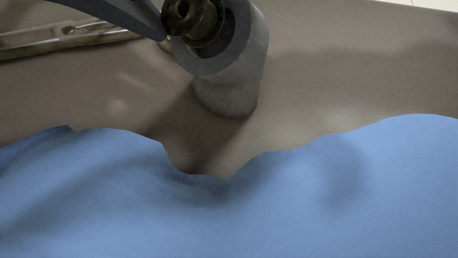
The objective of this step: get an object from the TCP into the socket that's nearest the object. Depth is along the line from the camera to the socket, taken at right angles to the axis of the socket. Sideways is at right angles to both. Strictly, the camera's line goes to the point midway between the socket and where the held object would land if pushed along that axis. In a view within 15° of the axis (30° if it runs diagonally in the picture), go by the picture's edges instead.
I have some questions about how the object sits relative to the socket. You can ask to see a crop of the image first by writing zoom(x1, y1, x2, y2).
zoom(170, 0, 270, 100)
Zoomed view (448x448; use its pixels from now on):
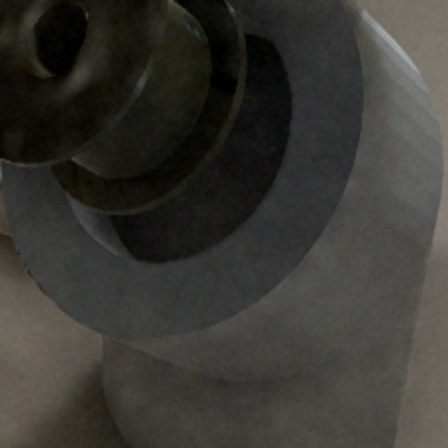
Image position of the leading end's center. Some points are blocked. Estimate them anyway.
(144, 96)
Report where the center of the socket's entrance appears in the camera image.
(172, 131)
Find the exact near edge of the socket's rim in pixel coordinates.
(266, 195)
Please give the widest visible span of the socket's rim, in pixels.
272
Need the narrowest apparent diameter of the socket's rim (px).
218
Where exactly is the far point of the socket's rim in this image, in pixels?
(84, 71)
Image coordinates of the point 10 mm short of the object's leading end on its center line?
(67, 44)
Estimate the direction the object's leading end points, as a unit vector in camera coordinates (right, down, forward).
[0.54, 0.16, 0.82]
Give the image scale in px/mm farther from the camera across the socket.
9.8
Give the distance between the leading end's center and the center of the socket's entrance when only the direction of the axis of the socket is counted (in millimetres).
2.5
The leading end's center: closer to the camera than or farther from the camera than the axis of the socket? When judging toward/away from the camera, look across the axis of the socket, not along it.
farther
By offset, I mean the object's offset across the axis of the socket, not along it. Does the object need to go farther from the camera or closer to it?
Closer to the camera, by 2.3 mm.
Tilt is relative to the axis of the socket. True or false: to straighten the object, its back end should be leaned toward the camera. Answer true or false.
true
